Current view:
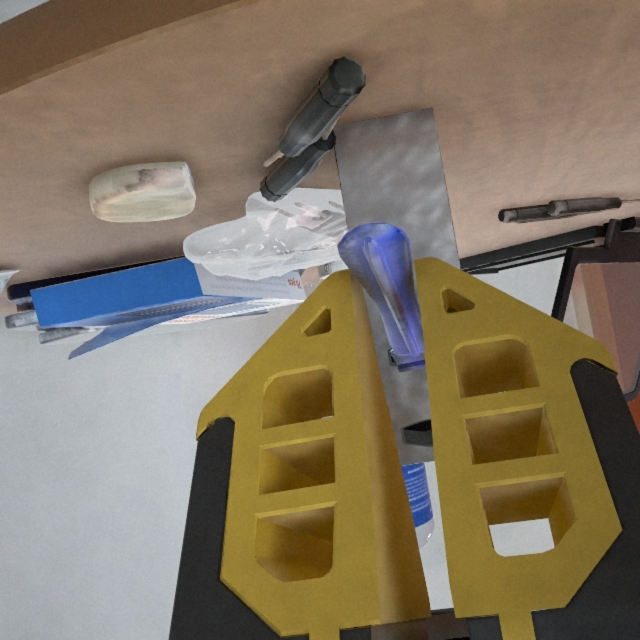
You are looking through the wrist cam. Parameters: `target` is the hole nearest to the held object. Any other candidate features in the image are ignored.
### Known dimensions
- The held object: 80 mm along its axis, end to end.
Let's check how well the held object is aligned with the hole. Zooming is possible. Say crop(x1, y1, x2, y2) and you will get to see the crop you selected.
crop(360, 310, 480, 430)
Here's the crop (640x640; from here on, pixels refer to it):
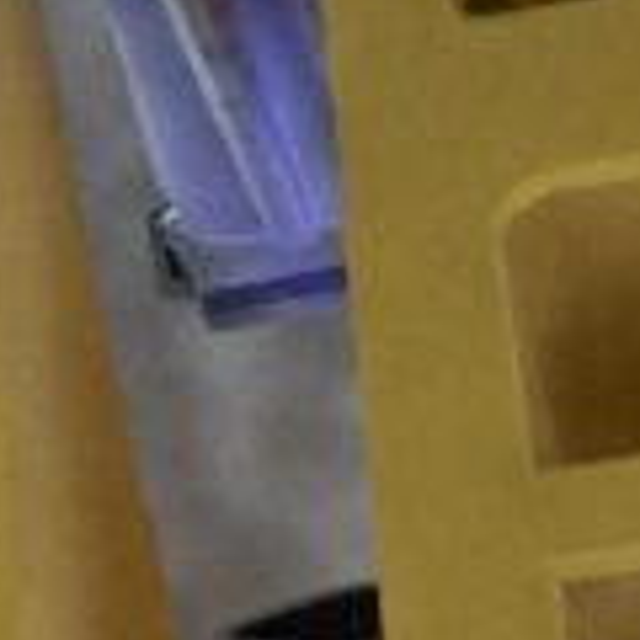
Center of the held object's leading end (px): (325, 281)
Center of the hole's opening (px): (298, 237)
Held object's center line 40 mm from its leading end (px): (218, 25)
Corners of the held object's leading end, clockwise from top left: (198, 274), (442, 226), (454, 288), (210, 336)
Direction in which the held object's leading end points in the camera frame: [0.22, 0.29, 0.93]

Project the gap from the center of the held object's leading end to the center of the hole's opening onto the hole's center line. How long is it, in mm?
Unclear when looking along the axis: probably 4 to 25 mm. A look from the side would settle it.
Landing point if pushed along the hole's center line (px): (313, 275)
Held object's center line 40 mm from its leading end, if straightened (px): (373, 305)

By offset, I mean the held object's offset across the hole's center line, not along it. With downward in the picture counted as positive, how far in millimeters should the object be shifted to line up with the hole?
-1.9 mm

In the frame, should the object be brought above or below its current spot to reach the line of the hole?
Above

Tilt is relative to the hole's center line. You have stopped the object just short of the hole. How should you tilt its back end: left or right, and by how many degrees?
Right, 8°

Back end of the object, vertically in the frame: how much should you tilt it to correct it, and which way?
15°, down

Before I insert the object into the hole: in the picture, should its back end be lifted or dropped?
Dropped
